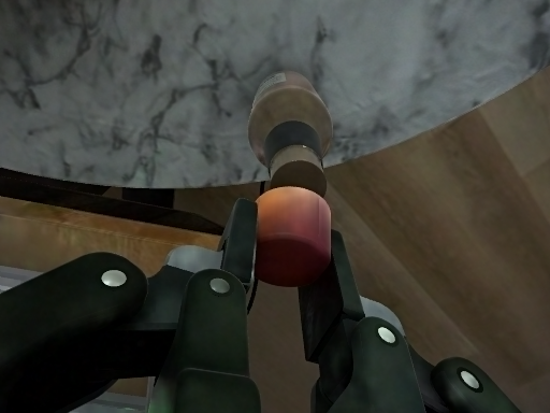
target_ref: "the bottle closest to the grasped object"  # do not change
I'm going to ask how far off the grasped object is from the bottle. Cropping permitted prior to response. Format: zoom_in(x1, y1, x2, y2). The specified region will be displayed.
zoom_in(230, 140, 400, 310)
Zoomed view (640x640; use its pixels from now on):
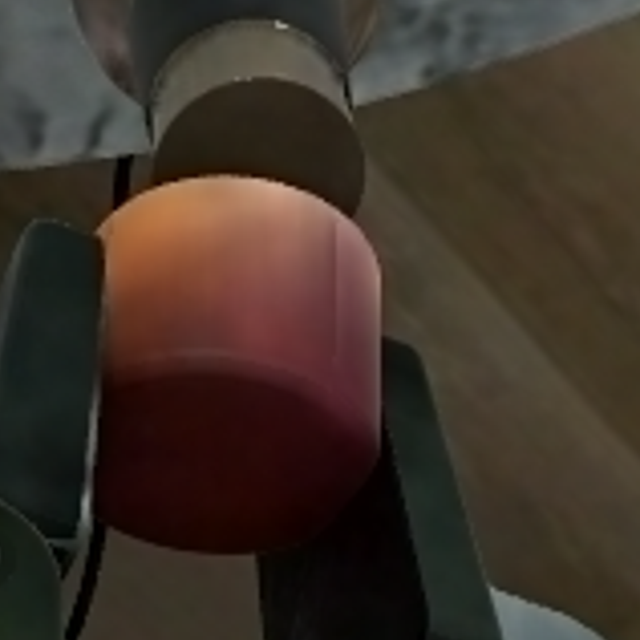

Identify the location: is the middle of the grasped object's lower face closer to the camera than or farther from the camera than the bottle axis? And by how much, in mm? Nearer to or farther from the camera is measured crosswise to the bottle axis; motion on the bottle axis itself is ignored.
1 mm closer

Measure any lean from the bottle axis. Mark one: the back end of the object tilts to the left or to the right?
left

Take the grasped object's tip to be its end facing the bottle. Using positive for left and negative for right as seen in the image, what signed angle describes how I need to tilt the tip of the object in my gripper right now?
8°

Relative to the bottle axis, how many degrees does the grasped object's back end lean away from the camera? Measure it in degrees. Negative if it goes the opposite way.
+19
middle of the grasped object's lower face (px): (230, 283)
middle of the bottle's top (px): (258, 179)
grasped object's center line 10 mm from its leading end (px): (222, 375)
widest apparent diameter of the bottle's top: 214 px
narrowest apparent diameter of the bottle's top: 195 px
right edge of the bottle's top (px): (367, 166)
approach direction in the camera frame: [0.00, -0.44, 0.90]
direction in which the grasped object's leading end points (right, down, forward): [0.09, -0.71, 0.70]
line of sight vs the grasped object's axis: 47°
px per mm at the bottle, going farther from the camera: 9.3
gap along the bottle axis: 22 mm
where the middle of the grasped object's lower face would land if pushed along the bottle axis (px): (220, 179)
